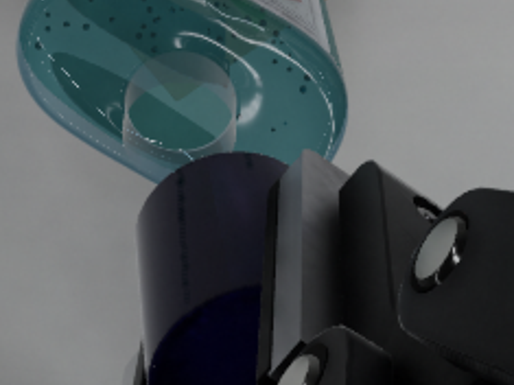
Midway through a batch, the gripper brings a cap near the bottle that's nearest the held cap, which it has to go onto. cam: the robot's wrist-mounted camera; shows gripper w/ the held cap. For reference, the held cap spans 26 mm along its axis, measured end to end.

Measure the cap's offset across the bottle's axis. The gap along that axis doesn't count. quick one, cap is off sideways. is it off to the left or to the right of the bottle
to the right

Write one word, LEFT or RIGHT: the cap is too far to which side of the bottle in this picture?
RIGHT

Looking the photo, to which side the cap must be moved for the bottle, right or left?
Left

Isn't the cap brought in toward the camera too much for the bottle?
No

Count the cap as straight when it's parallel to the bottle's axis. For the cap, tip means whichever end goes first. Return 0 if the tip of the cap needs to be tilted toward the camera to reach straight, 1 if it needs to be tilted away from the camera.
1

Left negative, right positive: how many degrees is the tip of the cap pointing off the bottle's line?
-5.8°

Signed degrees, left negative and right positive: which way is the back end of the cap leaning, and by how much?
+5.8°

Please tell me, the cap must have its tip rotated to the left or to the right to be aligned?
To the right.
